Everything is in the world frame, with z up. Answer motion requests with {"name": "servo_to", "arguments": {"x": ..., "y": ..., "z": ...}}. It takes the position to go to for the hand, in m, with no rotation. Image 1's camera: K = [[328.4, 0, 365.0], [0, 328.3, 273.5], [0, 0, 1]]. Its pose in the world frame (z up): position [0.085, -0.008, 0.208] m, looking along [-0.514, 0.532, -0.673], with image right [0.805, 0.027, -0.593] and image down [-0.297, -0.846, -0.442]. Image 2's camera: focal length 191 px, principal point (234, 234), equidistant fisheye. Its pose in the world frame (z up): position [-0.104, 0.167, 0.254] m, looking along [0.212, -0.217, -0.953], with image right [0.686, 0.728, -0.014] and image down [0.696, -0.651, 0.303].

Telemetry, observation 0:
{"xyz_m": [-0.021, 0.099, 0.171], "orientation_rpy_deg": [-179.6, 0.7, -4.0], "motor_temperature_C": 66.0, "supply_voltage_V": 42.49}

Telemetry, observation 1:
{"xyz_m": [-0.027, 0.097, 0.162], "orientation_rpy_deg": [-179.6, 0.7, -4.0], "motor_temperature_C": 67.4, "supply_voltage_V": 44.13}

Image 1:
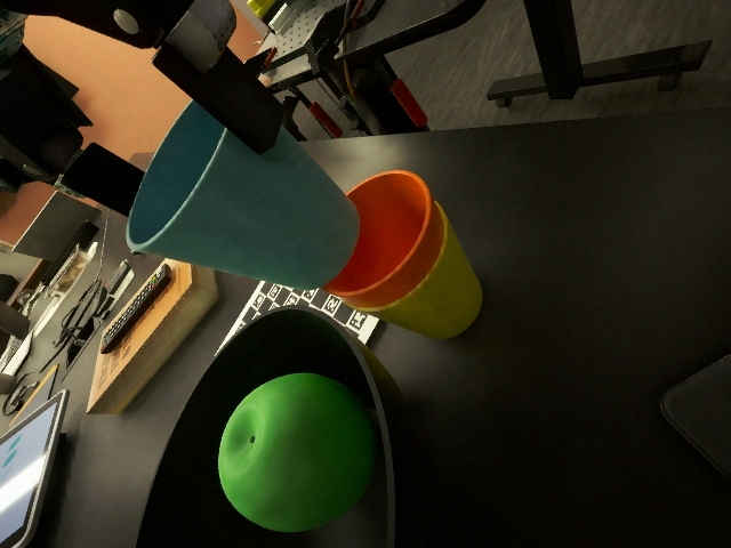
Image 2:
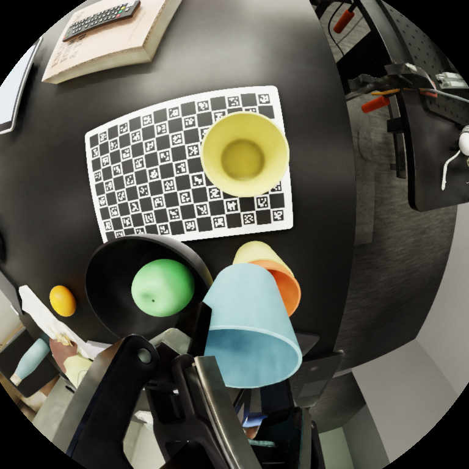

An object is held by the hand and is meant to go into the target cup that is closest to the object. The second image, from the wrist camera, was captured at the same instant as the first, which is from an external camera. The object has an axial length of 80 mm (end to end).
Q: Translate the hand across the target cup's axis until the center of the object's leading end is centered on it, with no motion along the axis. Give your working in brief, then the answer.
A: Now at [-0.027, 0.097, 0.162]
Move by [0.027, 0.001, 0.000]
x: -0.027 + 0.027 = 0.000
y: 0.097 + 0.001 = 0.098
z: 0.162 + 0.000 = 0.162
=> {"name": "servo_to", "arguments": {"x": 0.000, "y": 0.098, "z": 0.162}}
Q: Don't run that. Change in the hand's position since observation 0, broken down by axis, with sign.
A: [-0.006, -0.002, -0.009]
